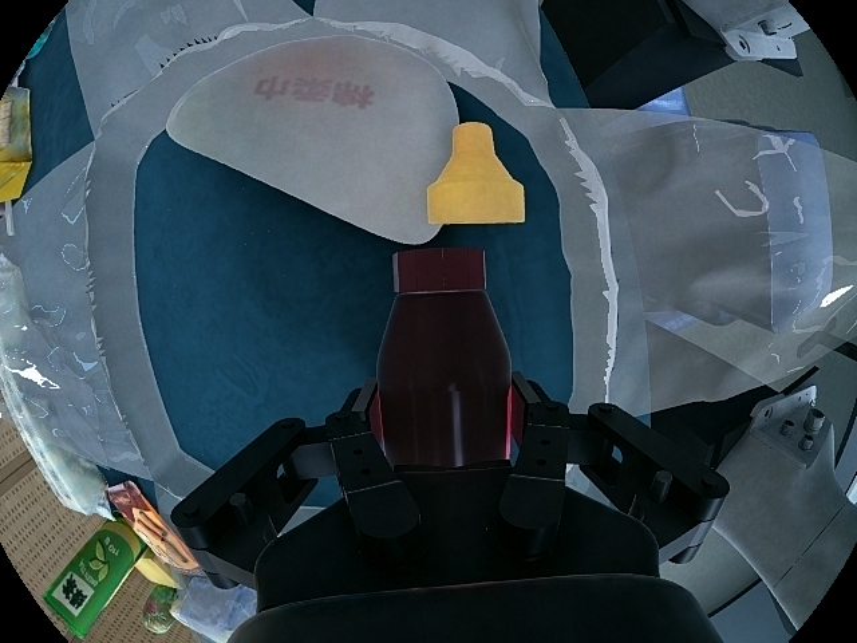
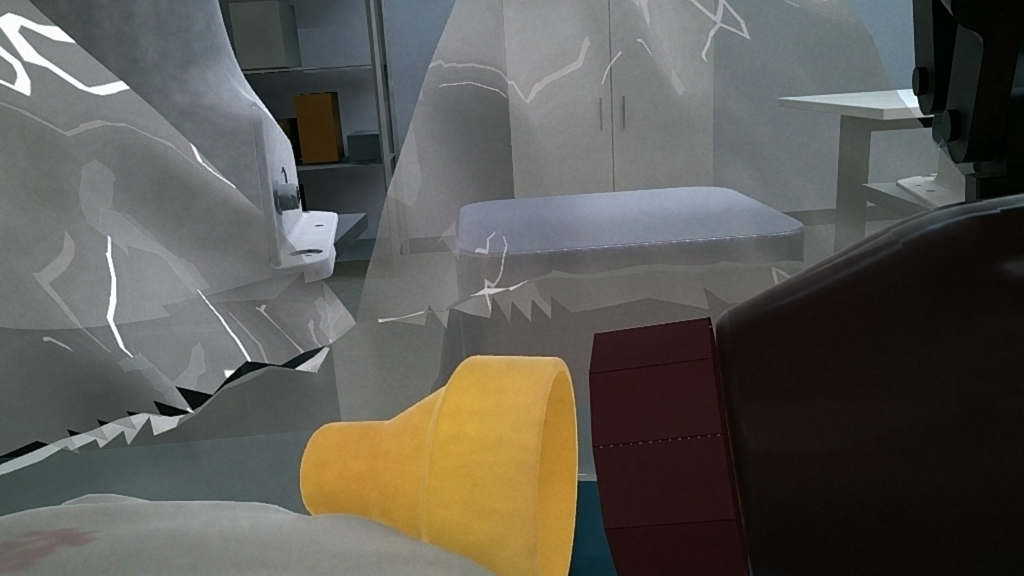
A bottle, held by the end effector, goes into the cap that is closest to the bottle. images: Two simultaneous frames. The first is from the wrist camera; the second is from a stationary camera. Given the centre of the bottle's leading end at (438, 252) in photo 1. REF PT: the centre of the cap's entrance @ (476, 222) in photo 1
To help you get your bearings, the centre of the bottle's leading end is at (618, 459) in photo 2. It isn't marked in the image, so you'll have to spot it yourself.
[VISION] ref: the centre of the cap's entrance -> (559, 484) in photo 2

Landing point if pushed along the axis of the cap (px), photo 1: (437, 222)
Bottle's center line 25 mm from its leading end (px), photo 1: (441, 314)
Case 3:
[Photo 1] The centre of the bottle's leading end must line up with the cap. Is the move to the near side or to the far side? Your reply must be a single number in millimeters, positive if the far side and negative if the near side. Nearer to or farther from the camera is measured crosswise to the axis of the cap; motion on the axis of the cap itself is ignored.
16
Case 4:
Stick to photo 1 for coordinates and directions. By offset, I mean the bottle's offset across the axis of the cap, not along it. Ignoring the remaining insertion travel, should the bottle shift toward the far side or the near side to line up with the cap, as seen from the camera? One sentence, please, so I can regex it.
It should shift toward the far side.
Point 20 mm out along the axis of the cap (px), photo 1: (477, 266)
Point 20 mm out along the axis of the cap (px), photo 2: (679, 491)
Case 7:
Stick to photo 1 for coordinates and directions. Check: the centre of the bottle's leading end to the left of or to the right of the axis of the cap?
Left
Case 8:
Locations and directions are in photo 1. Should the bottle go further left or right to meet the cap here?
right
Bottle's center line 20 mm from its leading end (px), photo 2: (766, 445)
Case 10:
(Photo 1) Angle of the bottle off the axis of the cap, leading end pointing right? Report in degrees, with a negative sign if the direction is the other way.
-1
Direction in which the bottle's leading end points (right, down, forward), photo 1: [-0.05, -0.99, -0.11]
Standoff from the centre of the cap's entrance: 12 mm
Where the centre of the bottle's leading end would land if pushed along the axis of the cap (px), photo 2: (534, 455)
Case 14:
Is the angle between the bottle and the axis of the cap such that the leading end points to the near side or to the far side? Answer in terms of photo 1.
Far side
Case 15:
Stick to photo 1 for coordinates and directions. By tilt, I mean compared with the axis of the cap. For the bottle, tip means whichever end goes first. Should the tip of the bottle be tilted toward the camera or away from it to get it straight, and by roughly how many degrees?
Toward the camera, 9°
